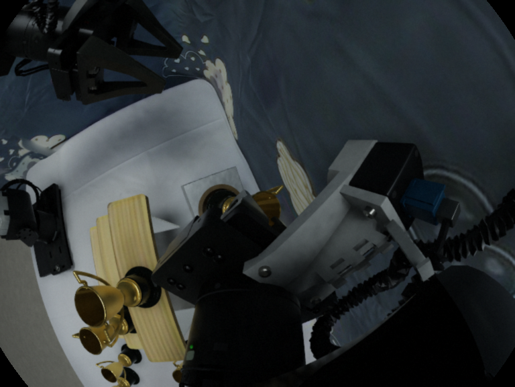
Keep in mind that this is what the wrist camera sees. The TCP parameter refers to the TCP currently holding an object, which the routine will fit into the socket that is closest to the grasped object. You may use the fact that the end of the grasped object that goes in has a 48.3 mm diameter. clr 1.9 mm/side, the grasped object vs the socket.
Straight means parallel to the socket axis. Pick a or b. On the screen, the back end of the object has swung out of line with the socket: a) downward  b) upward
b

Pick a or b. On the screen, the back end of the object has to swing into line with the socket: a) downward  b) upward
a

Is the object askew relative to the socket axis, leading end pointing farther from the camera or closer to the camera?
Closer

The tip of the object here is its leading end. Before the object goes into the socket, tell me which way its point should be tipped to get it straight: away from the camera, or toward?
Away

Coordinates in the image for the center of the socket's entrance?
[222, 208]

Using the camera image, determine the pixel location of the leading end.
[224, 209]

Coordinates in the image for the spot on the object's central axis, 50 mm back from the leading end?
[242, 209]

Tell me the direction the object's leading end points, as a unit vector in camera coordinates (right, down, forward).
[-0.49, 0.07, 0.87]

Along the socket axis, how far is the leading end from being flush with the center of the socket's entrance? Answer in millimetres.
Hard to tell from this far: probably 0 to 16 mm. A closer look would settle it.

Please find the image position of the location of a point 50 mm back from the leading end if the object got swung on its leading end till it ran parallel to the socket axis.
[239, 214]

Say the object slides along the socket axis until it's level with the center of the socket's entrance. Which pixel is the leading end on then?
[222, 209]
